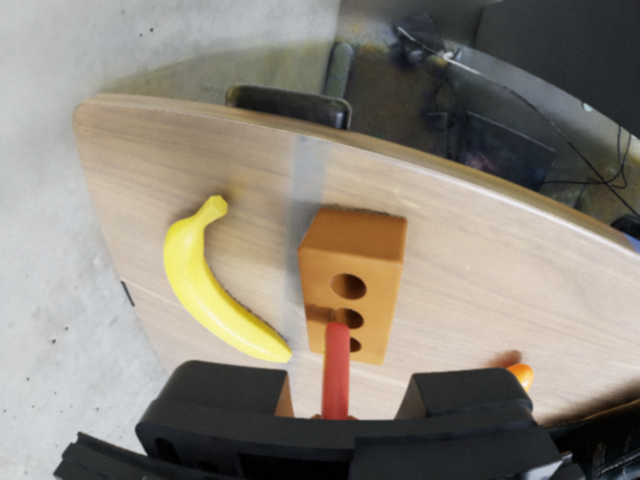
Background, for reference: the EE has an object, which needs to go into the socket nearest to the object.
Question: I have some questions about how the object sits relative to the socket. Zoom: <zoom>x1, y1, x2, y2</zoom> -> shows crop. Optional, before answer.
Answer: <zoom>250, 260, 430, 440</zoom>
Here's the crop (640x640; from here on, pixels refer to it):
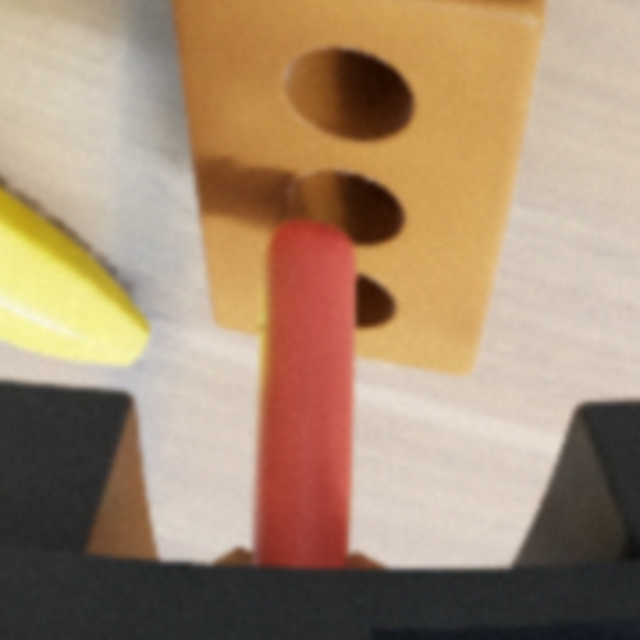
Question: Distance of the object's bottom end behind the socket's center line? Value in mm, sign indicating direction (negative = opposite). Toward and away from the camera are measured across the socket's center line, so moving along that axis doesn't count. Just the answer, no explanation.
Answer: 0.9
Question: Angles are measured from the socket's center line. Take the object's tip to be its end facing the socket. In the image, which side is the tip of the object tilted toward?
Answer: Left
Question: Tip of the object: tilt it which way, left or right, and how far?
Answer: 9.0° to the right
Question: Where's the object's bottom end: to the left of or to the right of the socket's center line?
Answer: left
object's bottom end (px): (309, 232)
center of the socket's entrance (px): (345, 209)
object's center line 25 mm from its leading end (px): (293, 364)
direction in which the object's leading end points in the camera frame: [0.13, -0.64, 0.76]
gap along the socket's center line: 5.9 mm
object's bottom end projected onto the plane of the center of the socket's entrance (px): (318, 205)
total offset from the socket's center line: 4.6 mm
